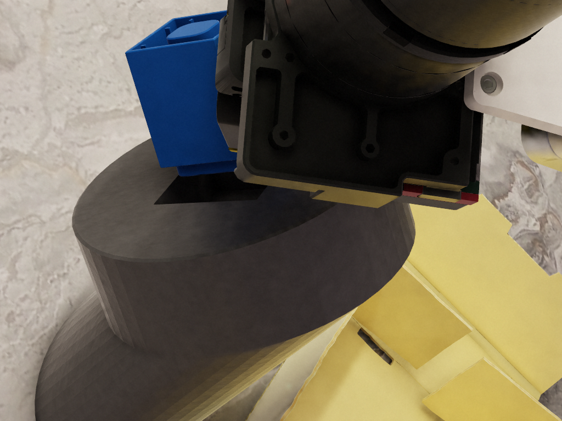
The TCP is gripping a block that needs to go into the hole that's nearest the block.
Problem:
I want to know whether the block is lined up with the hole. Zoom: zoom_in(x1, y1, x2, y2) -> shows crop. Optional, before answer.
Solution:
zoom_in(60, 0, 340, 280)
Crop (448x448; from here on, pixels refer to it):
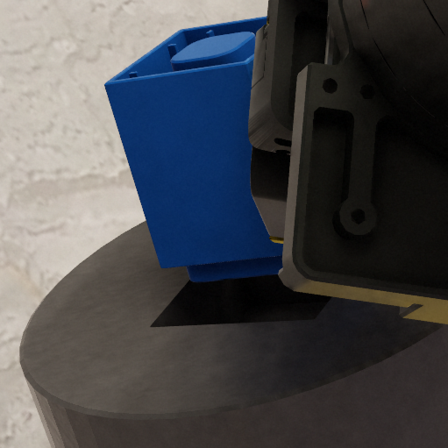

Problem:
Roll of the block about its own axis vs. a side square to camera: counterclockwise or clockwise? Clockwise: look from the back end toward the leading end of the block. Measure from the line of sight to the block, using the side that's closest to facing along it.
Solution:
Clockwise

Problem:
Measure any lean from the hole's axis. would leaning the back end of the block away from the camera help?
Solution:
no

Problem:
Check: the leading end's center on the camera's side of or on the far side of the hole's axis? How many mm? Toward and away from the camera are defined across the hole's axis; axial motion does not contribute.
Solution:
1.9 mm to the far side

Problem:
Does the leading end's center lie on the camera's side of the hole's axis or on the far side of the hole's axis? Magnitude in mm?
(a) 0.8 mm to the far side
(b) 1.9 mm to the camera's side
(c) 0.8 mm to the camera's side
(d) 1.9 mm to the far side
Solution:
d

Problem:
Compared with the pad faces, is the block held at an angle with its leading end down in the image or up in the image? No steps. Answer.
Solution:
Down

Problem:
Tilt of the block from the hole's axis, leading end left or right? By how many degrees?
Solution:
2 deg left

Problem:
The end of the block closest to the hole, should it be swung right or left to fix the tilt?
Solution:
It should be swung right.

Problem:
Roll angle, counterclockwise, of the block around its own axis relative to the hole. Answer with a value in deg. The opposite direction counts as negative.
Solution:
1

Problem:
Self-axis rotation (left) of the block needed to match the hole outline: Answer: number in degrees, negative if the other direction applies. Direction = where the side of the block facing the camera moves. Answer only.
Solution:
1
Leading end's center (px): (272, 252)
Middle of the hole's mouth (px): (269, 275)
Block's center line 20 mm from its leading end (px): (244, 156)
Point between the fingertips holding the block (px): (330, 142)
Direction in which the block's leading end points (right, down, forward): [0.26, 0.91, 0.32]
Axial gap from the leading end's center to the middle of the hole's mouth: 3.7 mm
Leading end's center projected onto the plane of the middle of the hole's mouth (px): (278, 268)
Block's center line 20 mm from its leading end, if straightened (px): (243, 161)
